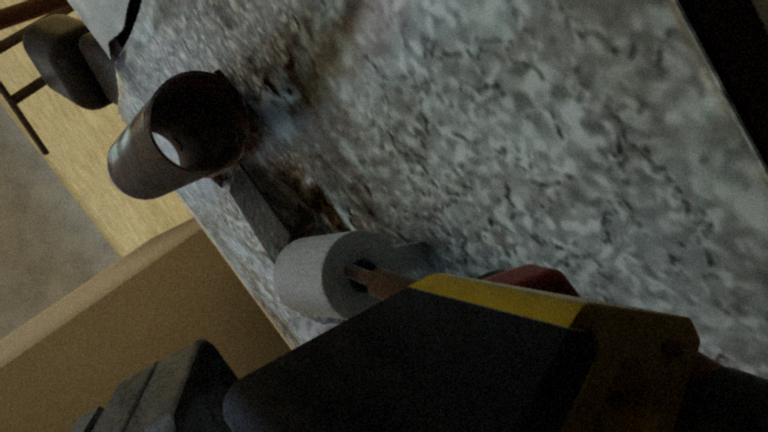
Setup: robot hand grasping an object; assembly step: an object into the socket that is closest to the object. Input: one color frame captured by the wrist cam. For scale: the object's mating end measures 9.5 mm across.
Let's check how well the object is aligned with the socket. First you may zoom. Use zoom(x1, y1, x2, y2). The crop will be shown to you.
zoom(270, 220, 410, 360)
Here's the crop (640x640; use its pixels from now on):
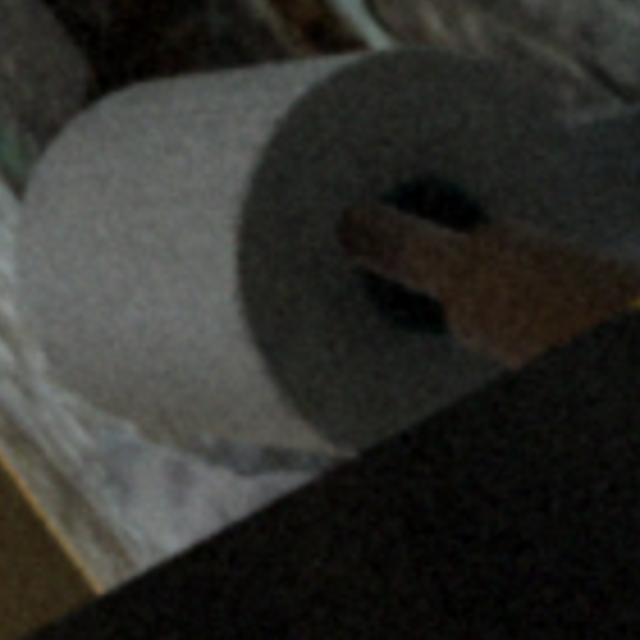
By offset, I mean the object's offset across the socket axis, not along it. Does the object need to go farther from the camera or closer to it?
Farther from the camera, by 8.8 mm.
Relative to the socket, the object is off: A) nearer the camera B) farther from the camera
A
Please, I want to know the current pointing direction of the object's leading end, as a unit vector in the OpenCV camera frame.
[-0.43, -0.07, 0.90]
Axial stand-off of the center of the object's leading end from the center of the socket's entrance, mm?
0.7 mm
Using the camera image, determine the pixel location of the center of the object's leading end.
[334, 219]
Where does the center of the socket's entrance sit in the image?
[428, 255]
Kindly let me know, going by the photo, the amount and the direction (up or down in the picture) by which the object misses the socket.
Up, 2.8 mm
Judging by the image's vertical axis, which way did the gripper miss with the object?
Up
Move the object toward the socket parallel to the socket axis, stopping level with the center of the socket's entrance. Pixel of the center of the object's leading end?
[330, 220]
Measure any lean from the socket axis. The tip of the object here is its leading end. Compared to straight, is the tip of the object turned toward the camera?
No
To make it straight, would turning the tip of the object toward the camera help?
Yes
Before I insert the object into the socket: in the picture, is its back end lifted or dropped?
Dropped
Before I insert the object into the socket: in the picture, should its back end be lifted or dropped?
Lifted
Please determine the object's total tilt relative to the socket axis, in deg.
9
